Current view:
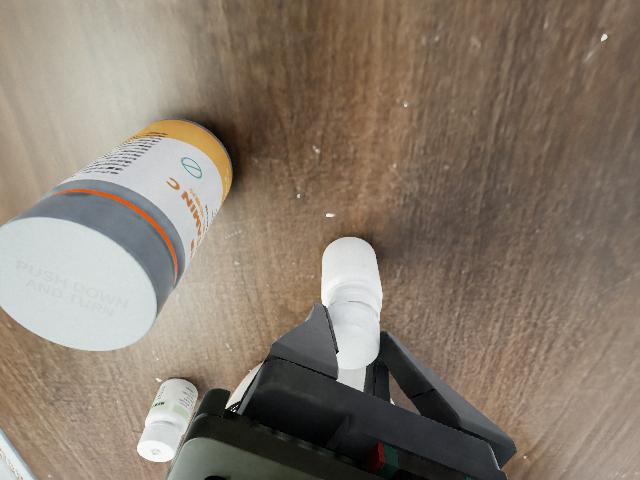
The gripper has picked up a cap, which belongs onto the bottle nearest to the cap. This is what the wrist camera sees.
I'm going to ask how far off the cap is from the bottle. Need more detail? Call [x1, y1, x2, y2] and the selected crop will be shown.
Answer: [280, 270, 400, 390]
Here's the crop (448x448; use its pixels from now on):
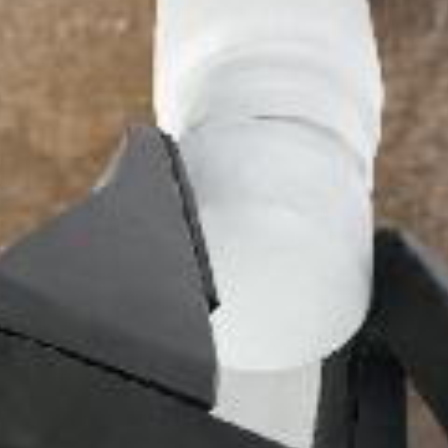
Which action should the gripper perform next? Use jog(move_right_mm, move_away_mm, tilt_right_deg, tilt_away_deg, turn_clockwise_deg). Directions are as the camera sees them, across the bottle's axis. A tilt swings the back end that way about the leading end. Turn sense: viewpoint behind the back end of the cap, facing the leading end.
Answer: jog(2.6, 0.5, 5, 0, 0)
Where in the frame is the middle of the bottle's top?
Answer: (274,187)
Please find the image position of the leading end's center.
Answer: (256,205)
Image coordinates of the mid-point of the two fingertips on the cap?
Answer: (252,220)
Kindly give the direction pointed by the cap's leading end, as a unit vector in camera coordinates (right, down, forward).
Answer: [0.12, -0.52, 0.85]
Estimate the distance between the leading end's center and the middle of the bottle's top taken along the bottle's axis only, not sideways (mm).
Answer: 3.6
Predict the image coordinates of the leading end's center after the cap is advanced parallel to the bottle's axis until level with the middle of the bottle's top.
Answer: (255,185)
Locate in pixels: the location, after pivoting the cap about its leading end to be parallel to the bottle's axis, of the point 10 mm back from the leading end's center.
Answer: (259,261)
